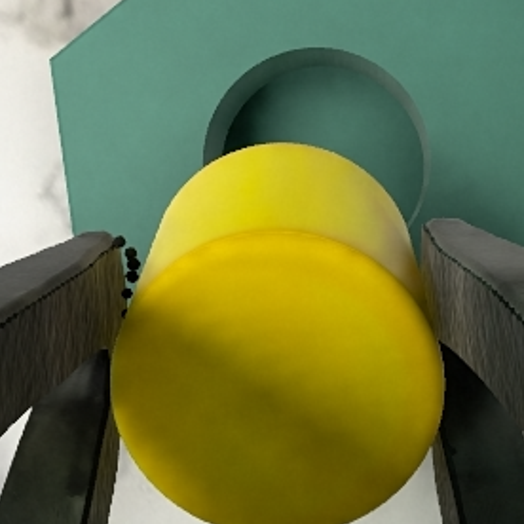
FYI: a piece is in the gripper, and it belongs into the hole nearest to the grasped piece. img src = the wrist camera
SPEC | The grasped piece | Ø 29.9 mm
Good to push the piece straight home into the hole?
No. Swing the piece's tail end 3 deg to the left and 20 deg toward the top of the picture, pivoting on its bottom. Move the piece 2.7 mm to the right and 13.5 mm toward the top of the picture. Then guide it straight in.
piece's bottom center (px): [283, 264]
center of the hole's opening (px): [315, 159]
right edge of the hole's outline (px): [430, 159]
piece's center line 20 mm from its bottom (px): [279, 340]
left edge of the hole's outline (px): [202, 160]
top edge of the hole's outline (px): [315, 47]
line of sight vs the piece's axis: 22 deg
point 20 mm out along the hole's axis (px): [307, 149]

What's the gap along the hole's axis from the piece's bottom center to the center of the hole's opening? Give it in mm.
Unclear when looking along the axis: about 10 to 26 mm. A side view would settle it.
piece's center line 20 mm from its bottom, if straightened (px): [266, 272]
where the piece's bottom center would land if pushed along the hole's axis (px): [296, 258]
